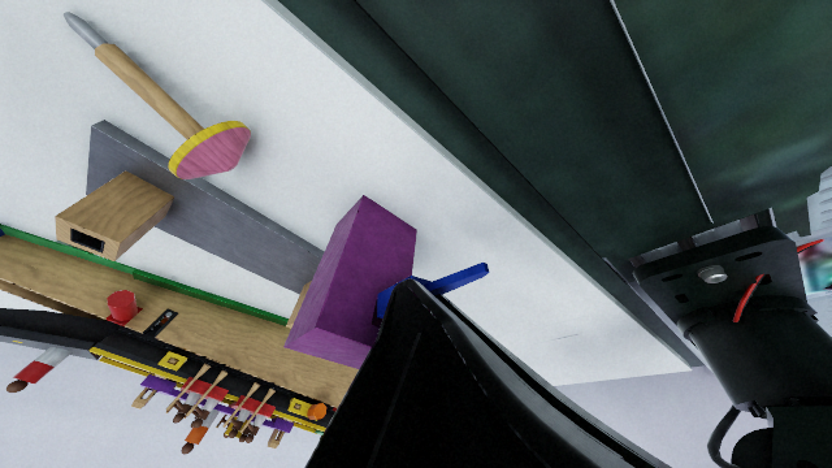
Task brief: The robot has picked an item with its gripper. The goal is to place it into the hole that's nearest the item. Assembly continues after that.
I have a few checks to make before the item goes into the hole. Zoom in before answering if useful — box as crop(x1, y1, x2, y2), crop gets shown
crop(340, 270, 480, 410)
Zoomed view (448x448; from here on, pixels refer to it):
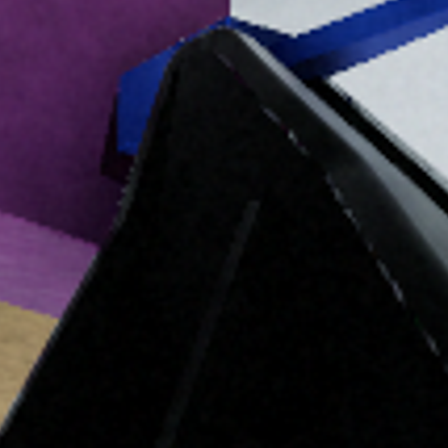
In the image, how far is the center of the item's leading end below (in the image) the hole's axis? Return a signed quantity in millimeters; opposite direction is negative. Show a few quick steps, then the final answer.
Leading end at (154, 119), hole at (149, 147)
Gap along the axis ≈ 3.9 mm
Pushed straight in, it lands at (140, 126)
Its miss has a component of 22.6 px toward the top of the picture
Scale that way ≈ 6.35 px/mm
Offset = 22.6 / 6.35 = 3.6 mm
Answer: -3.6
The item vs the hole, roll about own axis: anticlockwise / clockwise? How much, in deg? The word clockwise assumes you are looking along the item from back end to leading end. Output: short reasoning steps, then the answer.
Across its leading end, its midline runs from (154, 82) to (154, 157)
Matched to the hole, that would run from (160, 85) to (147, 155)
So it's rolled about 12° anticlockwise
Answer: Anticlockwise, 12°
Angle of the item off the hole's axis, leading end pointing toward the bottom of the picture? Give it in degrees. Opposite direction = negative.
-1
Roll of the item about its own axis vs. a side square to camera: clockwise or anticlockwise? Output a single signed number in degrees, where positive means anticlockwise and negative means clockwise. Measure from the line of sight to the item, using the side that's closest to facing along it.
-29
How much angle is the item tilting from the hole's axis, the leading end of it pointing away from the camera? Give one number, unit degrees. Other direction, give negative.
0
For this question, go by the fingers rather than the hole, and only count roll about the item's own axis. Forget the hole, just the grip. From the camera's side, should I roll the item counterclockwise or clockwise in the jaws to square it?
clockwise
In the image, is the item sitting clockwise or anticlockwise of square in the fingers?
anticlockwise
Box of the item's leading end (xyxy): [116, 74, 190, 163]
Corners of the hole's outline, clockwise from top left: (116, 87), (194, 123), (183, 207), (98, 173)
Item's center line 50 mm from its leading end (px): (396, 6)
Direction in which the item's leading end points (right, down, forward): [-0.65, 0.46, 0.61]
